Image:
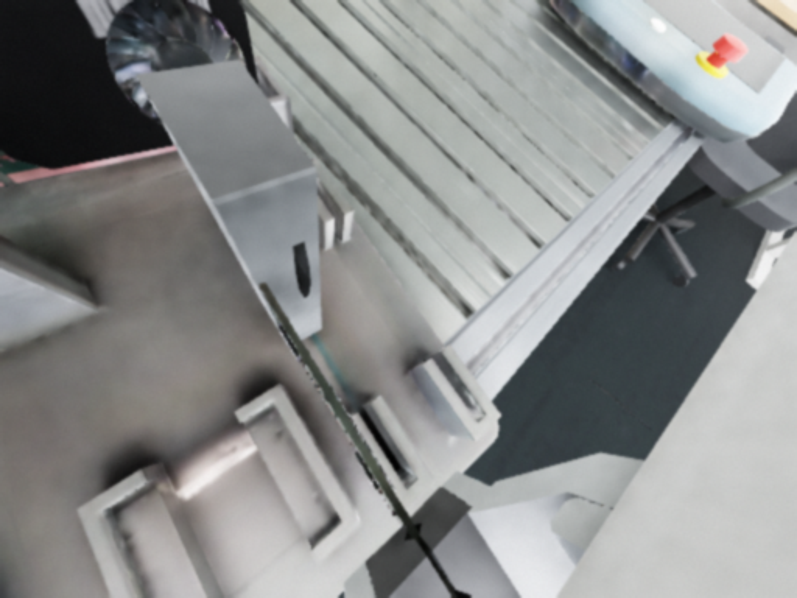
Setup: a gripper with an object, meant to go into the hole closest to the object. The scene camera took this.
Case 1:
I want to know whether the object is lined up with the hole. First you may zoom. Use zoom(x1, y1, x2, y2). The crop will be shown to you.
zoom(80, 138, 540, 598)
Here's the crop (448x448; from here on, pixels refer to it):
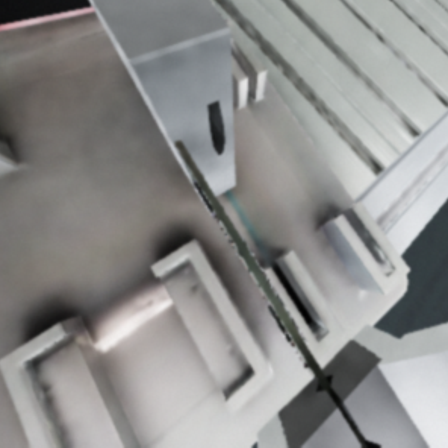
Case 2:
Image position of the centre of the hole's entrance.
(217, 133)
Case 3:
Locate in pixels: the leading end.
(187, 163)
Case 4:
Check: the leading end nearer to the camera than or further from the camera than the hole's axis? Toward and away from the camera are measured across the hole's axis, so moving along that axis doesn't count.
further
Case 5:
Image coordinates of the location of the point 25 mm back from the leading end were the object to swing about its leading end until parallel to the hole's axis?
(234, 240)
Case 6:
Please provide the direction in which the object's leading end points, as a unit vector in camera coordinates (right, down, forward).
[-0.57, -0.81, 0.17]
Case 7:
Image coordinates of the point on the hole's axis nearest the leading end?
(220, 137)
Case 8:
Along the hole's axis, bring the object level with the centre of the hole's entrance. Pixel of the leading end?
(185, 159)
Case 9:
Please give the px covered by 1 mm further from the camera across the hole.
1.5
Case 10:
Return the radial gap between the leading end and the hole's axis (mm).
12
